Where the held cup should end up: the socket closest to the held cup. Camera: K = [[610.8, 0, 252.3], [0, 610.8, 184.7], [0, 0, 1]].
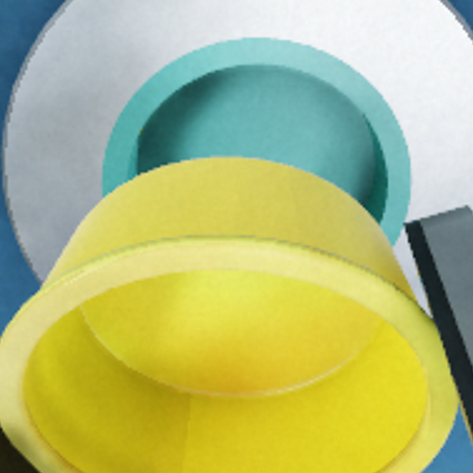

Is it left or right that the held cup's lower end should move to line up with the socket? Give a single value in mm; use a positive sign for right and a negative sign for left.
4

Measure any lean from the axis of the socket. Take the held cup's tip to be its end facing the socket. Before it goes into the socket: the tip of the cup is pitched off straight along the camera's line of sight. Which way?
Toward the lens
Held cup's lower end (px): (231, 290)
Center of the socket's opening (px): (257, 194)
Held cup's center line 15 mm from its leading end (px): (227, 390)
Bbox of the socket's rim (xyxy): [126, 64, 387, 305]
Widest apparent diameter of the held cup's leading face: 331 px
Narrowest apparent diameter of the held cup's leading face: 240 px
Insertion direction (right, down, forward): [-0.02, -0.37, 0.93]
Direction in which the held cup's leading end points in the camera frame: [0.00, -0.57, 0.82]
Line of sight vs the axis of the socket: 23°
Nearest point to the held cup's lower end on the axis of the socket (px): (263, 292)
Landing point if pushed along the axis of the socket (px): (234, 193)
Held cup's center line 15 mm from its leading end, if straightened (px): (229, 367)
